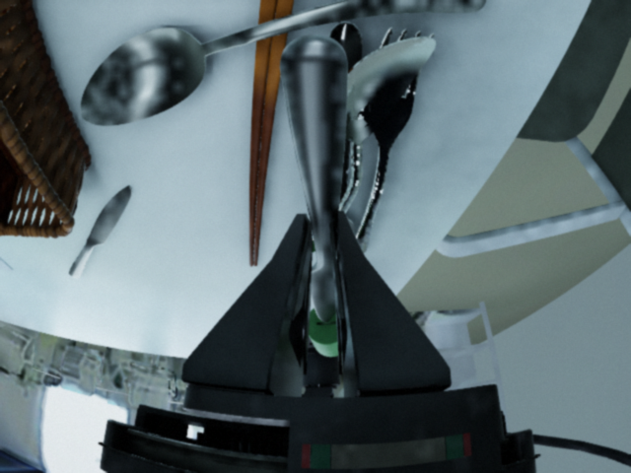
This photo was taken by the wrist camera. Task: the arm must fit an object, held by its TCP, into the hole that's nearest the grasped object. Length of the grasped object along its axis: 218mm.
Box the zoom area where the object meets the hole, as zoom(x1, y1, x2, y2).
zoom(260, 250, 360, 350)
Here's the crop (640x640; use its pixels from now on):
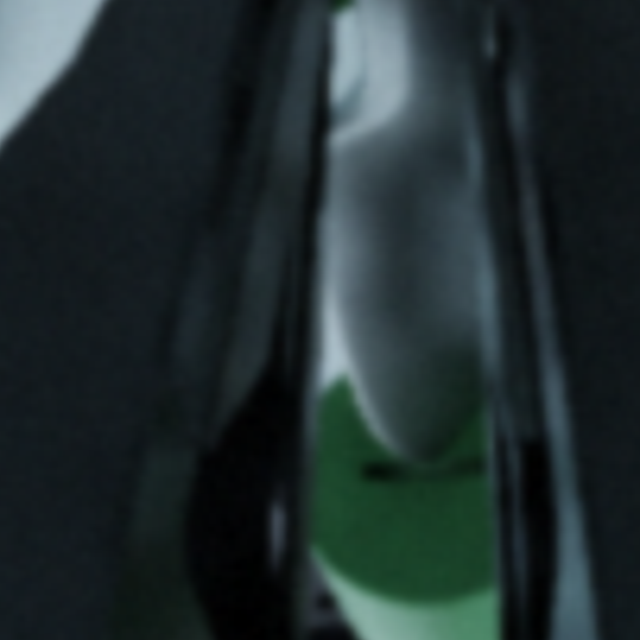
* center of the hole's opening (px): (429, 469)
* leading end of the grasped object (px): (425, 461)
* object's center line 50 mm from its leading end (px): (414, 330)
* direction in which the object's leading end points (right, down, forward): [0.06, 0.53, 0.85]
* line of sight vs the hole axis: 18°
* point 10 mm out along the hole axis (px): (422, 445)
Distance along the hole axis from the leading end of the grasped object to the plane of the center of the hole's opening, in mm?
Unclear at this size: about 0 to 24 mm. A closer look would settle it.
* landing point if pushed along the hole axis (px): (427, 469)
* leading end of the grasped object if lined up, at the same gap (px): (427, 462)
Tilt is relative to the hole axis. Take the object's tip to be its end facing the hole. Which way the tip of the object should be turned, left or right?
It should be turned to the right.
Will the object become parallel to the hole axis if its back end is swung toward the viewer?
no
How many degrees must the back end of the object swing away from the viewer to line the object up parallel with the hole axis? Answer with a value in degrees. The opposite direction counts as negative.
3
